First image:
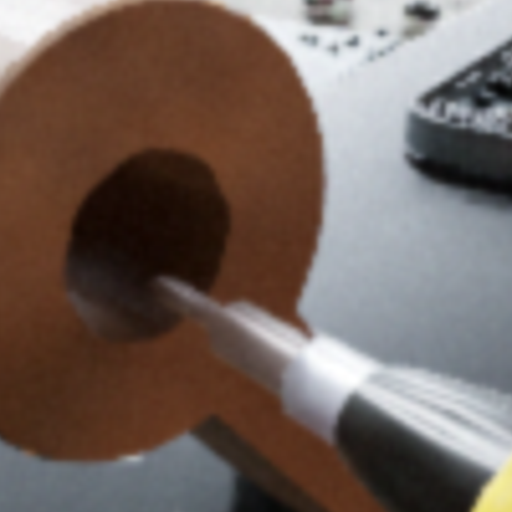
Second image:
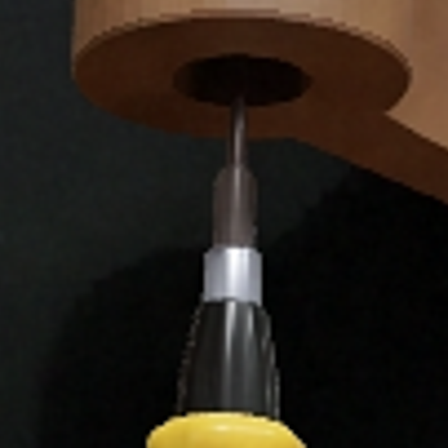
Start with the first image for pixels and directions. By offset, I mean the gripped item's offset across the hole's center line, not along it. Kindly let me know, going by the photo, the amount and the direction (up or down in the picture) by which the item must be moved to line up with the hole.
Up, 2 mm

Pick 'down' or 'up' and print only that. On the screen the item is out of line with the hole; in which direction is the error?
down

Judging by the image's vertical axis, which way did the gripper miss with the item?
Down

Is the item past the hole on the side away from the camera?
Yes

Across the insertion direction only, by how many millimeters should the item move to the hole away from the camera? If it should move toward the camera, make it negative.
-1 mm

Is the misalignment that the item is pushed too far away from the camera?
Yes
